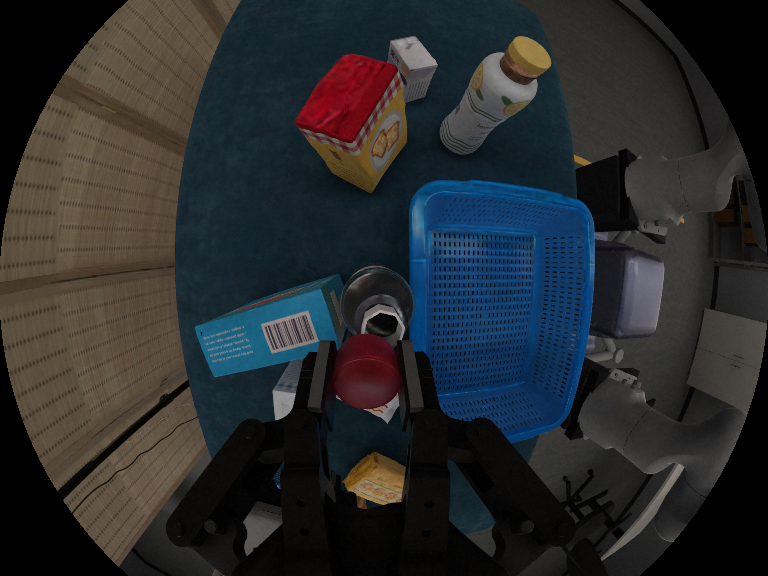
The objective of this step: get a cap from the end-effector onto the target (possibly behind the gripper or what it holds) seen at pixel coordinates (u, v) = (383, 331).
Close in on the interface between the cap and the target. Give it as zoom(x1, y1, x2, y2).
zoom(300, 300, 420, 420)
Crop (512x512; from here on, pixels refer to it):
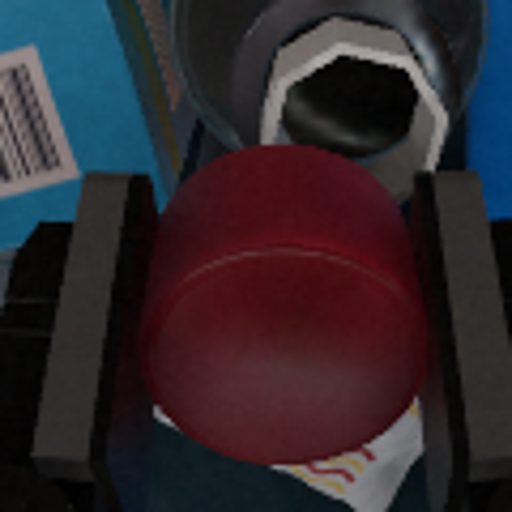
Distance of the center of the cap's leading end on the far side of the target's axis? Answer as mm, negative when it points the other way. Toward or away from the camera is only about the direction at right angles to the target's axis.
9
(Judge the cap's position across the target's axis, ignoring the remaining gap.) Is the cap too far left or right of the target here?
left
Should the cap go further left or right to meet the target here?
right
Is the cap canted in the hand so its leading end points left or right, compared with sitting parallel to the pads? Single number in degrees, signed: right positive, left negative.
-1
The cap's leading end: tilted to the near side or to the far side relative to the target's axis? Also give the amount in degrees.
9 degrees to the near side
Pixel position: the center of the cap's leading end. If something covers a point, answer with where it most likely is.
[282, 257]
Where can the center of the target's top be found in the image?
[355, 134]
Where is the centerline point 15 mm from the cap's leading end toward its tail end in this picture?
[283, 332]
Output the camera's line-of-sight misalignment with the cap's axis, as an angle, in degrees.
32
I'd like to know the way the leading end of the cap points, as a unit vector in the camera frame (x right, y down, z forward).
[-0.06, -0.28, 0.96]
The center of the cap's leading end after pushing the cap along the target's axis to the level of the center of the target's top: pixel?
[282, 205]
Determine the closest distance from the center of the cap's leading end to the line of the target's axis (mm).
14
